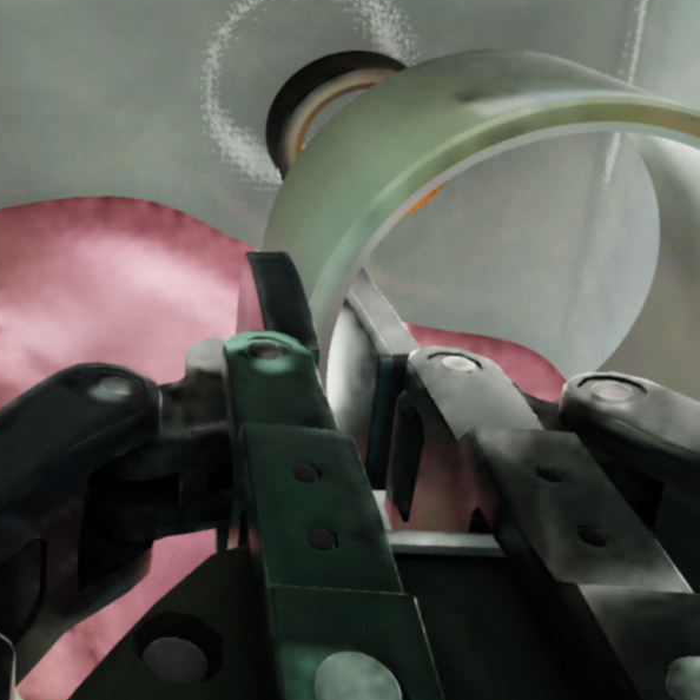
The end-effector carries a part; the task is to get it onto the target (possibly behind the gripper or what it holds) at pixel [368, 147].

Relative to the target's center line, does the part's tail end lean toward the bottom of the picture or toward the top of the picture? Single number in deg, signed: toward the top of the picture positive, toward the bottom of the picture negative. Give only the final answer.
1

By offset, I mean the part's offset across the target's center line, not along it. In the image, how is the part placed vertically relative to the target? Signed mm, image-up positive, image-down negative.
-6.4 mm

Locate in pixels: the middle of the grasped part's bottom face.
(469, 263)

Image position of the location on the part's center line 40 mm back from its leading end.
(550, 353)

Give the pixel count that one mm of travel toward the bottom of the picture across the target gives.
3.7

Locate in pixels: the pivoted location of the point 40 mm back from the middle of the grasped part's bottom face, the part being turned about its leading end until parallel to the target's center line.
(550, 355)
